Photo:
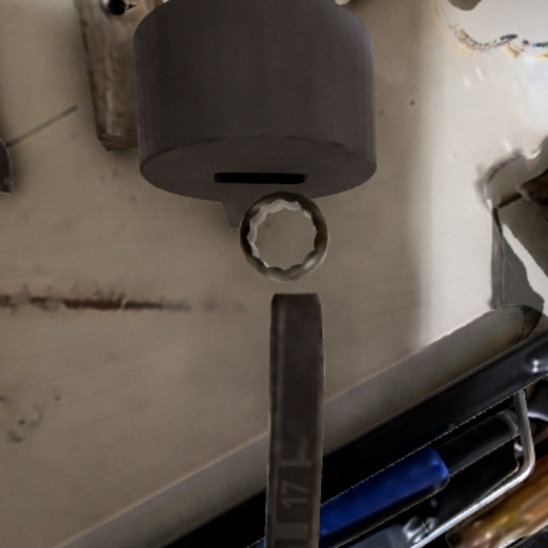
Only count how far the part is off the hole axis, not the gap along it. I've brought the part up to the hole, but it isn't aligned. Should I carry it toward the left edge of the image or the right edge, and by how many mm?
The left edge, 5.9 mm
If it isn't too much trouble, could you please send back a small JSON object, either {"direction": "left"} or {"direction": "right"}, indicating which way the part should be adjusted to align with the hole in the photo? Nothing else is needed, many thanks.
{"direction": "left"}
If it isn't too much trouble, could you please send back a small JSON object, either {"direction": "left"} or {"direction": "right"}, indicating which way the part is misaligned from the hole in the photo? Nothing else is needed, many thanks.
{"direction": "right"}
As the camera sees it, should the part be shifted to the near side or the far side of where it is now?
the far side
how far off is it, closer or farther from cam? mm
closer, 4.5 mm
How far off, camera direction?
4.5 mm too close to the camera.
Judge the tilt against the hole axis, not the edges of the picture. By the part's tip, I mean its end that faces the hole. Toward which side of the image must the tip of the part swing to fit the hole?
Left
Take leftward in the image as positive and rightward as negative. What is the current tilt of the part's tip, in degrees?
-4°
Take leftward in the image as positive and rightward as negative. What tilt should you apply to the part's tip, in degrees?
4°
